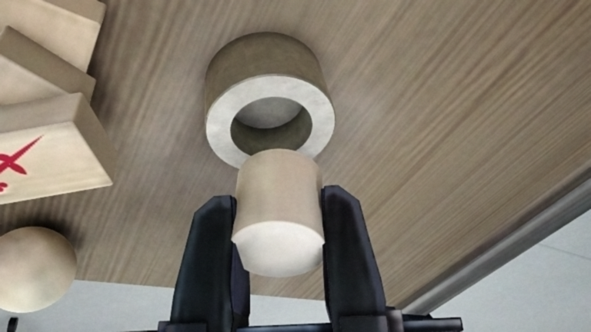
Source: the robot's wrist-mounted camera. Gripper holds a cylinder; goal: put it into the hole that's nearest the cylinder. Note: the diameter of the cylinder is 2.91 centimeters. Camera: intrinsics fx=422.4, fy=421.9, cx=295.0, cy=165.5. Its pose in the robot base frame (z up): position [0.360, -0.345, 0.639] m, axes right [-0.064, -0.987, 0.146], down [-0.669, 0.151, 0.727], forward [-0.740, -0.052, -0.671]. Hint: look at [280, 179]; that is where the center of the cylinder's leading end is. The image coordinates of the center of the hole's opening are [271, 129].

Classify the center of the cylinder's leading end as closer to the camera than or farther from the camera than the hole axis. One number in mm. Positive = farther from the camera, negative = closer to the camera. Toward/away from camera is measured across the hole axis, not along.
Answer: +5
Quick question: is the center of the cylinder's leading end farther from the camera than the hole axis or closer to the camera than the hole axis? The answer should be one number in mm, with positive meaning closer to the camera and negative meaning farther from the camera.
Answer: -5
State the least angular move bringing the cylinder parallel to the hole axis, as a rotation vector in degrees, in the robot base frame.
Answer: [8, -3, 0]
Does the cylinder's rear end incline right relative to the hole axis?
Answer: no
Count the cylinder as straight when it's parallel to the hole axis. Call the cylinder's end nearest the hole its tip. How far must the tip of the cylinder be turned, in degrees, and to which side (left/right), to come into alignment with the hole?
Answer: 8 degrees, left
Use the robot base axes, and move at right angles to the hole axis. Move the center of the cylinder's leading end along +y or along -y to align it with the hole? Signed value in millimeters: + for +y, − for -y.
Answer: 0
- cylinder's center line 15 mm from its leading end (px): [278, 213]
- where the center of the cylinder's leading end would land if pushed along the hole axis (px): [273, 139]
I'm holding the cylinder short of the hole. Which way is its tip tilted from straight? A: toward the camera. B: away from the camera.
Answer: B
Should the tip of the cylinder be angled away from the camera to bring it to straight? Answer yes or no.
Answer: no
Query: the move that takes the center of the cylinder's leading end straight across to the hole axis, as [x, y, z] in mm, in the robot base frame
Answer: [4.8, 0.1, 0.0]
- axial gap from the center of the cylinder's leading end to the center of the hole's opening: 20 mm
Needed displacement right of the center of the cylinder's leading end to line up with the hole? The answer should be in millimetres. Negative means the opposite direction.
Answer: 0
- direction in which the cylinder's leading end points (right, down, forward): [0.00, -0.70, 0.71]
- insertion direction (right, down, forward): [-0.15, -0.73, 0.67]
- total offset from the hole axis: 5 mm
